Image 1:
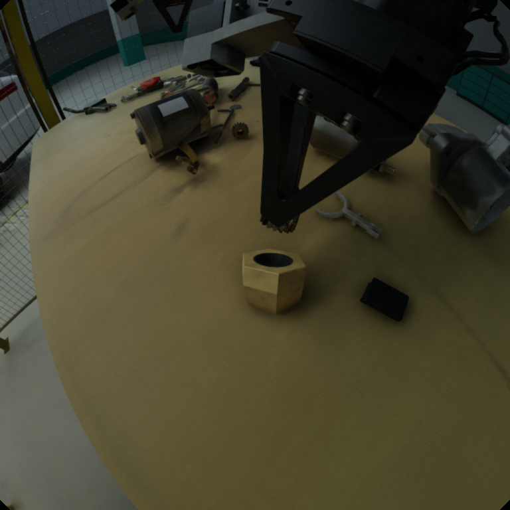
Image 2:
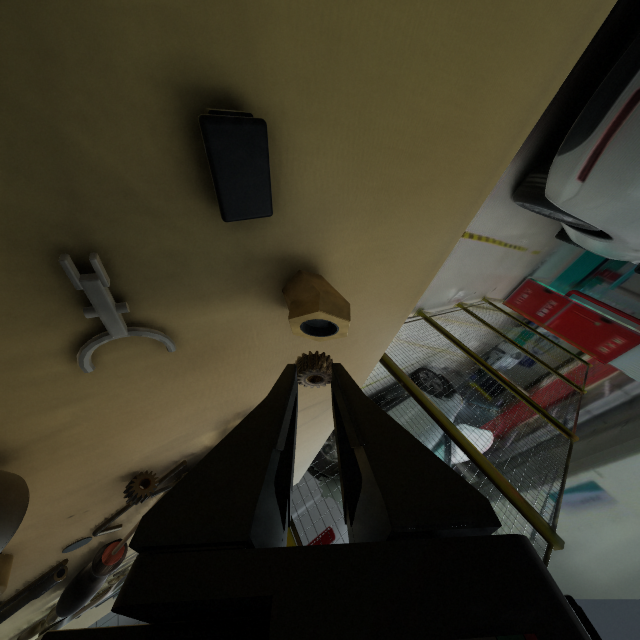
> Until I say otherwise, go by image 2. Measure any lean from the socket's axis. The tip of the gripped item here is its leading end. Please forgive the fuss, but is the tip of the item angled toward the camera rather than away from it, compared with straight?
No
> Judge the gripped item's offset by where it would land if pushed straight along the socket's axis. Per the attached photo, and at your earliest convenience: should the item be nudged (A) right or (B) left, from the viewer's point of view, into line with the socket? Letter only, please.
A
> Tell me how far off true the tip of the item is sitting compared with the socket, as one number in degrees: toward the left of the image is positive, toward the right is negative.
5°
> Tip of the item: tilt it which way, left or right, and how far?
5° to the right
